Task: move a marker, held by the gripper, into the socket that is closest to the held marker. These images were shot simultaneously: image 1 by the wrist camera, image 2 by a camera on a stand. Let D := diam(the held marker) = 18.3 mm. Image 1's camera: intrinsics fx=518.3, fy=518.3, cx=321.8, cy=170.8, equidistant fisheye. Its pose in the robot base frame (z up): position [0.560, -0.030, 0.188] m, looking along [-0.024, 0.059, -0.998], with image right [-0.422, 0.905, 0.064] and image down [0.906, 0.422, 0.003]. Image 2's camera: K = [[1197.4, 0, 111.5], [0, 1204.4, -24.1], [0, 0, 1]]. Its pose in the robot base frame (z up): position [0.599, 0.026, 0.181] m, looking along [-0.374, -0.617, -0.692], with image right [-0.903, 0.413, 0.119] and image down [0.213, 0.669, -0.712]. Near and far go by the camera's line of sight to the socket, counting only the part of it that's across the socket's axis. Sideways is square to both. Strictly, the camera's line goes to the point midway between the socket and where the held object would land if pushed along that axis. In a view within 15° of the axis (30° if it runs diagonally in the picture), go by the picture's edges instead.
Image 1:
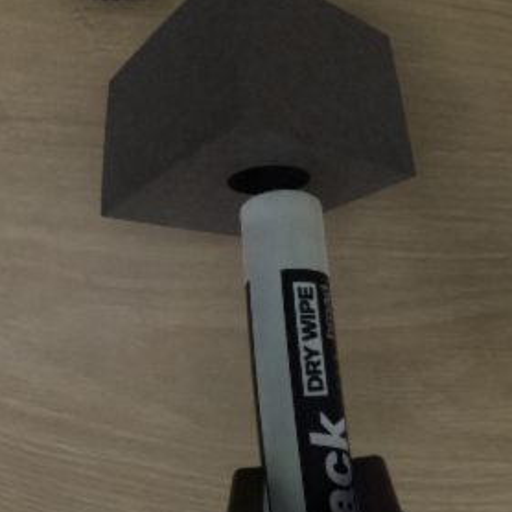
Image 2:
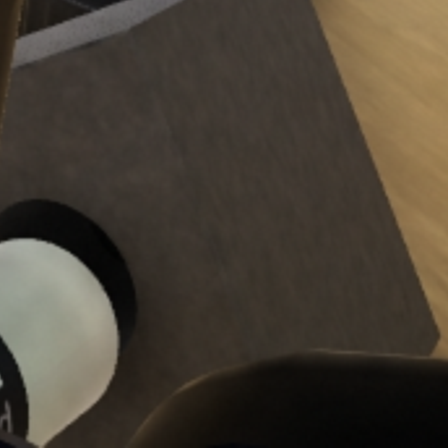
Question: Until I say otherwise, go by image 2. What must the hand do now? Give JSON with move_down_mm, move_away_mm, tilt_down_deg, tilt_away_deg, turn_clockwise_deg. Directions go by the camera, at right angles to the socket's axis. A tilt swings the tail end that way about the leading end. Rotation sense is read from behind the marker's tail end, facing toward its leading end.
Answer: {"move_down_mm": -2.0, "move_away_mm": 0.9, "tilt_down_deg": 3, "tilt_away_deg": 10, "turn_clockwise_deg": 0}
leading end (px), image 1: [280, 208]
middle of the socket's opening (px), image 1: [268, 181]
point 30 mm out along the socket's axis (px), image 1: [279, 312]
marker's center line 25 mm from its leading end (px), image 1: [290, 316]
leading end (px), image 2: [37, 327]
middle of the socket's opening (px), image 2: [56, 286]
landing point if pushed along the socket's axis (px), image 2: [73, 296]
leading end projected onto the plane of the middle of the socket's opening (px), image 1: [278, 180]
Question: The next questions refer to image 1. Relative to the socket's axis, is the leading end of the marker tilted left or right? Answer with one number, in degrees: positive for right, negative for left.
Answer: 0
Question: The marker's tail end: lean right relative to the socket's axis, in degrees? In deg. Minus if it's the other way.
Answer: 0
